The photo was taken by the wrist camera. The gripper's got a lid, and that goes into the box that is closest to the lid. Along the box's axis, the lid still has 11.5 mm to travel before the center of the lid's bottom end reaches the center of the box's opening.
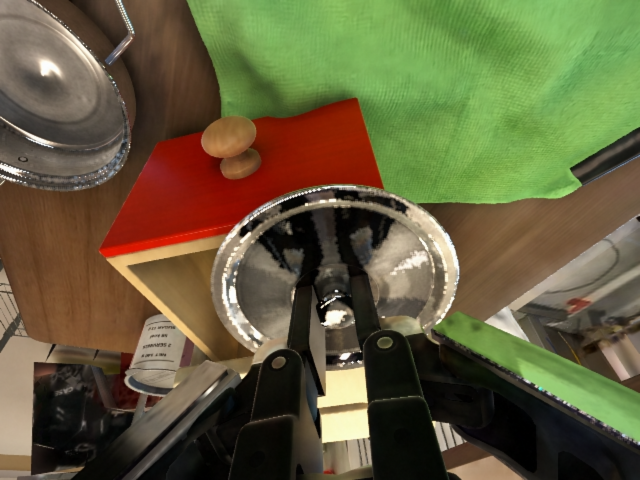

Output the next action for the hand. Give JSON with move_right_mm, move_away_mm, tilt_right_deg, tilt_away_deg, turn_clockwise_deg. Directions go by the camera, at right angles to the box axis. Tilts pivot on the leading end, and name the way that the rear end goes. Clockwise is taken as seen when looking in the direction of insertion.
{"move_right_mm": -22.7, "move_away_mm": 36.4, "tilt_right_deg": 0, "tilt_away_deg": 12, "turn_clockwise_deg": 0}
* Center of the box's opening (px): (285, 315)
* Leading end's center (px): (334, 291)
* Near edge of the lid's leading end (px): (338, 199)
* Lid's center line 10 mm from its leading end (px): (336, 309)
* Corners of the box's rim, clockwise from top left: (125, 265), (374, 217), (393, 349), (234, 372)
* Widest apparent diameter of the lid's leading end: 210 px
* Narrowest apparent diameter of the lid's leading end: 155 px
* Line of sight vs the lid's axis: 43.6°
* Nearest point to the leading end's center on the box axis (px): (285, 336)
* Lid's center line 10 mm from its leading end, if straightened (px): (336, 312)
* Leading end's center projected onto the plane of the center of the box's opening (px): (332, 269)
